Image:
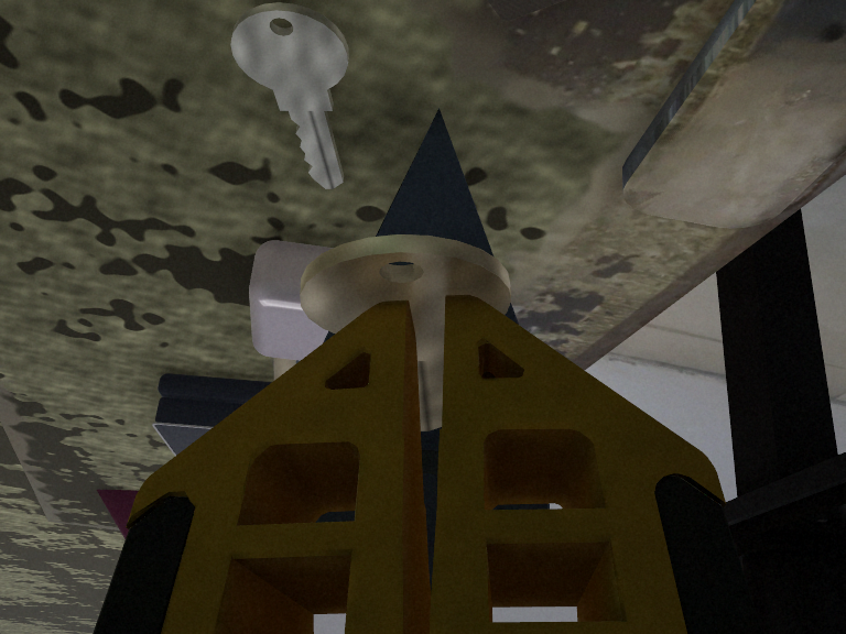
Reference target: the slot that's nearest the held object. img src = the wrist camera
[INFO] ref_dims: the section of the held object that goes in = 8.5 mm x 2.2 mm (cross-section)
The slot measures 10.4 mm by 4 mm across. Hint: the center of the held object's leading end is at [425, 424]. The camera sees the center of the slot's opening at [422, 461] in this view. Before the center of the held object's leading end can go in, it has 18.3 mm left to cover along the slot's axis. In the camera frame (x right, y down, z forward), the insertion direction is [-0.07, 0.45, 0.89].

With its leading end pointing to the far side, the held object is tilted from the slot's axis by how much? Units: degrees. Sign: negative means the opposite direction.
3
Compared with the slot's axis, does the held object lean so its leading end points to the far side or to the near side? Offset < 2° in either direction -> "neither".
Far side
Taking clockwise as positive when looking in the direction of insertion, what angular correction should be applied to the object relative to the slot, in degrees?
3°
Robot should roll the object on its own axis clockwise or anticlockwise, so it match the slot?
clockwise
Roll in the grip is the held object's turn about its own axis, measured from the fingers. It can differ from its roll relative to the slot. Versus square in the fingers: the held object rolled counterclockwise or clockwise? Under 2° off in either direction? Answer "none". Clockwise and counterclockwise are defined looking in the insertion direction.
none
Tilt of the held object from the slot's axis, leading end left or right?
Right
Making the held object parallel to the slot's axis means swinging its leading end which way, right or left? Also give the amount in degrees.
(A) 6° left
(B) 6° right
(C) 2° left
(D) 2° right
A
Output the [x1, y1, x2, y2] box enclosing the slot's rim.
[394, 449, 450, 473]
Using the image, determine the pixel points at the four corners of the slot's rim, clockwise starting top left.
[395, 449], [450, 453], [449, 473], [394, 470]
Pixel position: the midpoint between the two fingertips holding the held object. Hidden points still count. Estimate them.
[429, 308]
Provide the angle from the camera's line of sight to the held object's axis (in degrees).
18
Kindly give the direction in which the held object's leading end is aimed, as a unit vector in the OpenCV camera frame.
[0.05, 0.43, 0.90]
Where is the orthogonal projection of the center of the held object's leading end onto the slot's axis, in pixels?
[429, 429]
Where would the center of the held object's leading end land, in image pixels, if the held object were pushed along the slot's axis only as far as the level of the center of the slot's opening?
[418, 457]
